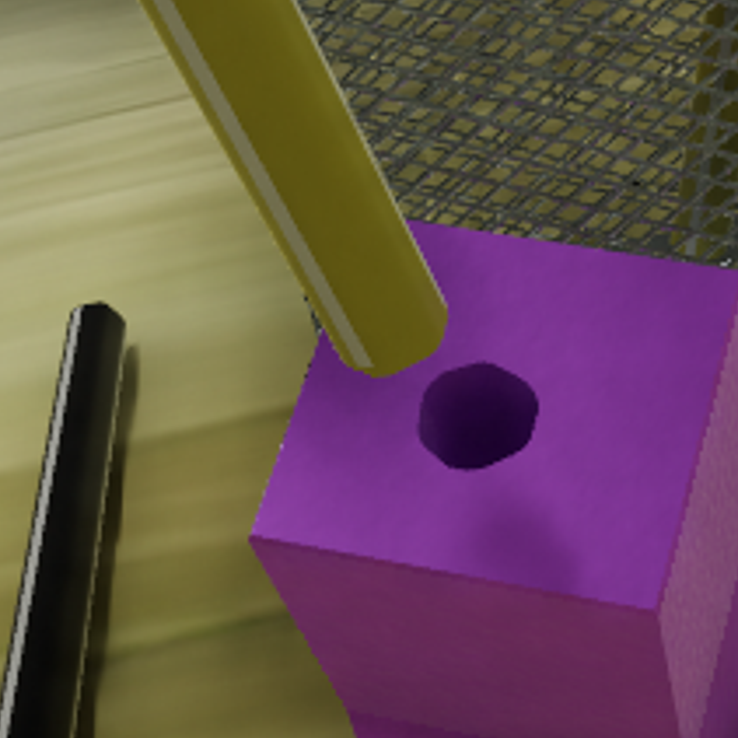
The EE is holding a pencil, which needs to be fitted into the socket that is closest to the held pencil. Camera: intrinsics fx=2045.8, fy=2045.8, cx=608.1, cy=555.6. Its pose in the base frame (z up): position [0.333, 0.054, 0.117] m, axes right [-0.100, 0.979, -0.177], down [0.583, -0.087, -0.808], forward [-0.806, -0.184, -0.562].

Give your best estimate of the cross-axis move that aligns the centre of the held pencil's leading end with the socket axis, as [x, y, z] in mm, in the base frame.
[-1.6, 3.1, 0.5]
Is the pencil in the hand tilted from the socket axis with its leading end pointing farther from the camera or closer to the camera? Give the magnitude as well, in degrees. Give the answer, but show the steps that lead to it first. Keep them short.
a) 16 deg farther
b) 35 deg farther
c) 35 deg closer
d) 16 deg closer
Leading end at (395, 334)
20 mm back along its center line: (269, 96)
If it were straight, that would be at (327, 145)
The difference has a component of 74.6 px farther from the camera
At about 13.91 px/mm, that's 74.6 / 13.91 = 5.4 mm
Its back end leans asin(5.4 / 20) = 16° that way, so its leading end points closer to the camera
So: d
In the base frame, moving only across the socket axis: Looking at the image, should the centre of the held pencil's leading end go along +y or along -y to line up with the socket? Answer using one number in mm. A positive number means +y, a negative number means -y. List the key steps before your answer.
Move right ≈ 3.5 mm, along [-0.32, 0.94, 0.06]
Move farther from the camera ≈ 0.6 mm, along [-0.81, -0.31, 0.49]
y: 3.5 × 0.94 + 0.6 × -0.31 = 3.1 mm
So: 3.1
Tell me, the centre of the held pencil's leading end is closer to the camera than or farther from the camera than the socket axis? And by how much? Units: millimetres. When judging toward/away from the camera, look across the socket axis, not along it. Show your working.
Leading end at (395, 334), socket at (476, 415)
Gap along the axis ≈ 13.9 mm
Pushed straight in, it lands at (432, 437)
Its miss has a component of 6.7 px closer to the camera
Scale that way ≈ 12.14 px/mm
Offset = 6.7 / 12.14 = 0.6 mm
So: Closer, 0.6 mm
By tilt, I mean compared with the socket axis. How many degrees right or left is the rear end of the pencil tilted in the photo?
7° left.
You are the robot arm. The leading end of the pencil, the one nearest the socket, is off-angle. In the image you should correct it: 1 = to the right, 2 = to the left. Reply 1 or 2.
2
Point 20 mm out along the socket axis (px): (427, 257)
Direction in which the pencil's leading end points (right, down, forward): [0.28, 0.60, 0.75]
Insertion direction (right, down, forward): [0.10, 0.43, 0.90]
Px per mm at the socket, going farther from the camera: 12.1
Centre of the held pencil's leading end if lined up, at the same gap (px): (443, 310)
